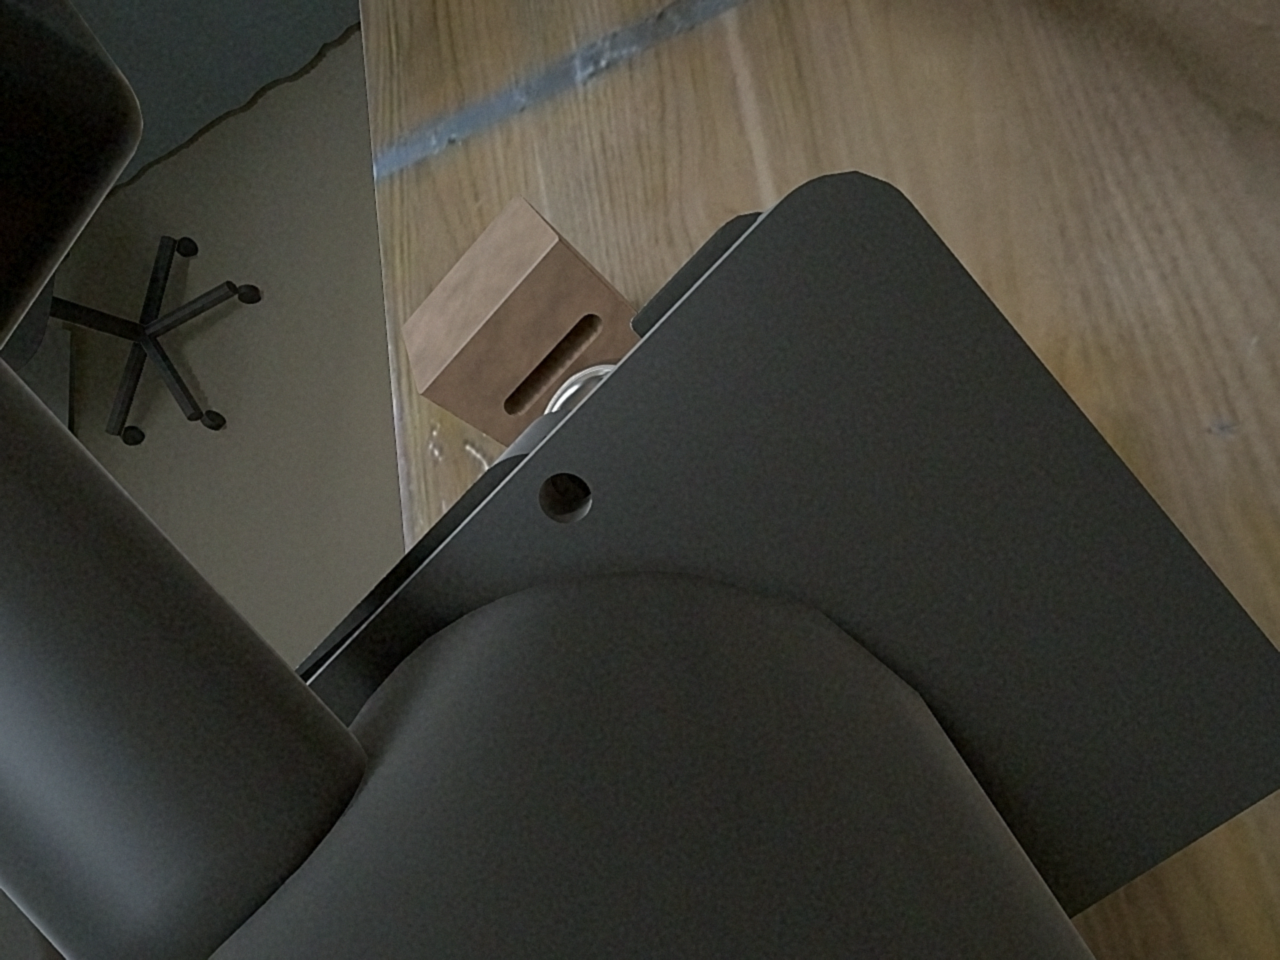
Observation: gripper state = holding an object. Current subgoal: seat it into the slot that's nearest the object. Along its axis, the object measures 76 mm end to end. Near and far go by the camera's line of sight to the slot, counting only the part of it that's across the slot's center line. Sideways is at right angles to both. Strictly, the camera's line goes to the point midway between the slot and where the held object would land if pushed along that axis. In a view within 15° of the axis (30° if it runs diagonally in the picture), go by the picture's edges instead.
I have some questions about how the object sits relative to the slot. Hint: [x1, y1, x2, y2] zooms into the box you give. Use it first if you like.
[450, 240, 660, 450]
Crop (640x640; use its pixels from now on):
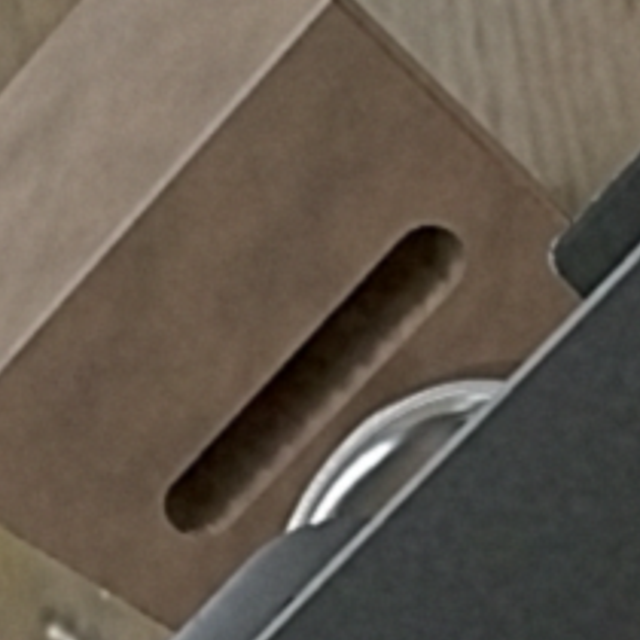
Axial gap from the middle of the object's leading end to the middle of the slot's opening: 1.93 cm
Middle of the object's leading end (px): [364, 439]
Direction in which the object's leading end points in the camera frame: [-0.44, -0.67, 0.60]
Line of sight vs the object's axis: 42.6°
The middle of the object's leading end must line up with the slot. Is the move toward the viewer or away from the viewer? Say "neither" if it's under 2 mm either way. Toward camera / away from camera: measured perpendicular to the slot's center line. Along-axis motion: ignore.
Away
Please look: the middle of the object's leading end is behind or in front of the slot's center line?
In front
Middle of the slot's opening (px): [313, 385]
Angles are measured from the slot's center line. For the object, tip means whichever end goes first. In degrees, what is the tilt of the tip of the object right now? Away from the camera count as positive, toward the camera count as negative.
-8.1°
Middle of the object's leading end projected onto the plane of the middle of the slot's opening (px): [307, 348]
